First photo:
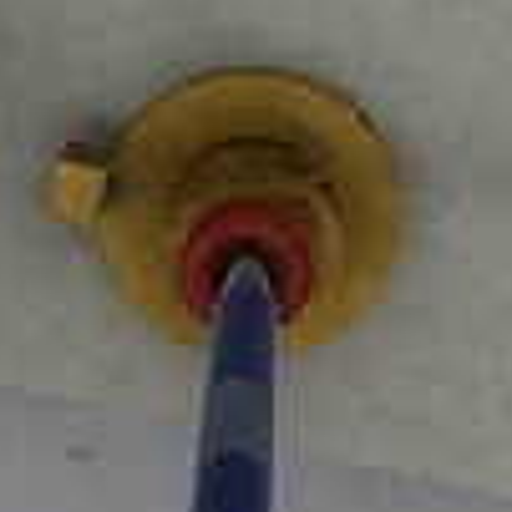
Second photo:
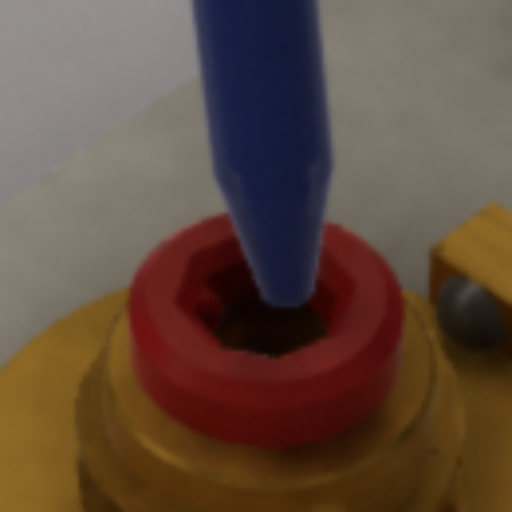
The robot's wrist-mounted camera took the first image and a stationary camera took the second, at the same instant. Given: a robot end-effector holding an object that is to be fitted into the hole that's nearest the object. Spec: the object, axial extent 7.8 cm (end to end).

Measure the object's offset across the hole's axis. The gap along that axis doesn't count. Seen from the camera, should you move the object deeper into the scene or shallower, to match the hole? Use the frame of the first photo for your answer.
Deeper

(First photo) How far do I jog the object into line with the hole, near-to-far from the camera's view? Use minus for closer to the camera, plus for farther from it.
+2.0 mm

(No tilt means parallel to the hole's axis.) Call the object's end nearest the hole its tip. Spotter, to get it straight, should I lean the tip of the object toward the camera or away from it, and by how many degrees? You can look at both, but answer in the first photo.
Away from the camera, 6°
